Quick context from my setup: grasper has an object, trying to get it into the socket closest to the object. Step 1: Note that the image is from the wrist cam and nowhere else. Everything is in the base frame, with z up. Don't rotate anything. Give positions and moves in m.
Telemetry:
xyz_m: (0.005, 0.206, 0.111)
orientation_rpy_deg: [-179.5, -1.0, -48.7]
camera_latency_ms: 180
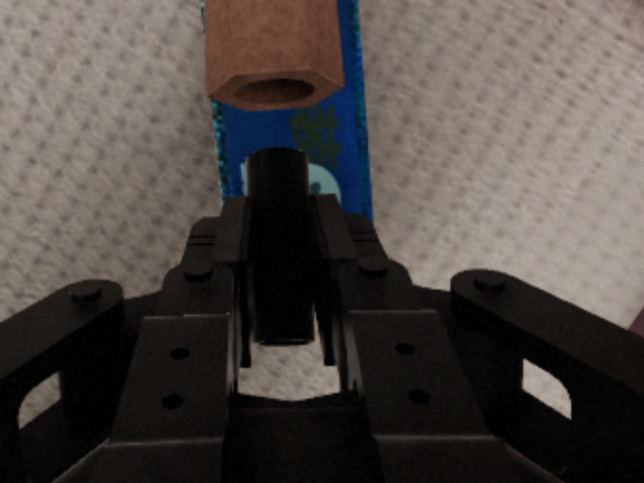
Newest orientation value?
[-179.5, -1.0, -48.7]
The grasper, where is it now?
(0.005, 0.206, 0.111)
